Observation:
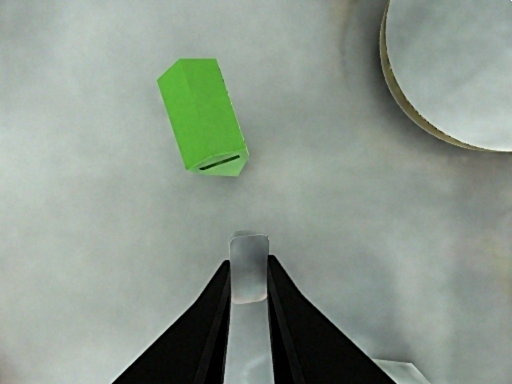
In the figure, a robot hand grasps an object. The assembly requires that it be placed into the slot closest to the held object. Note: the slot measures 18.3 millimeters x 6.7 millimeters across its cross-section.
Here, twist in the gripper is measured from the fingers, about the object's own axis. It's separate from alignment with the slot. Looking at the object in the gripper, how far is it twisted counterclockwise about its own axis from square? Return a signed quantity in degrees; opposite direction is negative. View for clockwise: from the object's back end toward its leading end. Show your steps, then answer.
Across its leading end, its midline runs from (230, 233) to (266, 230)
Square in the fingers, that would run from (230, 232) to (266, 232)
So it's rolled about 10° clockwise
=> -10

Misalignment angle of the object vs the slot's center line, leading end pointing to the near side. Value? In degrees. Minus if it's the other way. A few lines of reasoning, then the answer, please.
If it were straight, the object would be seen about 96° from end-on
It's seen about 119° from end-on
Its back end leans 119 - 96 = 23° to the far side, so its leading end points to the near side
=> 23

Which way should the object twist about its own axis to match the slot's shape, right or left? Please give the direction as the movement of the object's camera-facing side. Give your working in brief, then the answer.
Across its leading end, its midline runs from (230, 233) to (266, 230)
Matched to the slot, that would run from (230, 232) to (266, 232)
So it's rolled about 10° right
=> Left

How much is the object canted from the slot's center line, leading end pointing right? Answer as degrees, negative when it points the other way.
16

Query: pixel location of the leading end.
(248, 232)

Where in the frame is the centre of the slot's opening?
(220, 162)

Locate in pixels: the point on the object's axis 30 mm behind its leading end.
(248, 288)

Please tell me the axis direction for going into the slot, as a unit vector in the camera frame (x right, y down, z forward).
[-0.32, -0.95, 0.04]

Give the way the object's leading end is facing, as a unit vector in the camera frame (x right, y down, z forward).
[0.01, -0.95, -0.32]

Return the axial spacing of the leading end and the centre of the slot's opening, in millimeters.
33.0 mm

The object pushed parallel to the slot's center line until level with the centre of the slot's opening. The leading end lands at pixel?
(224, 161)
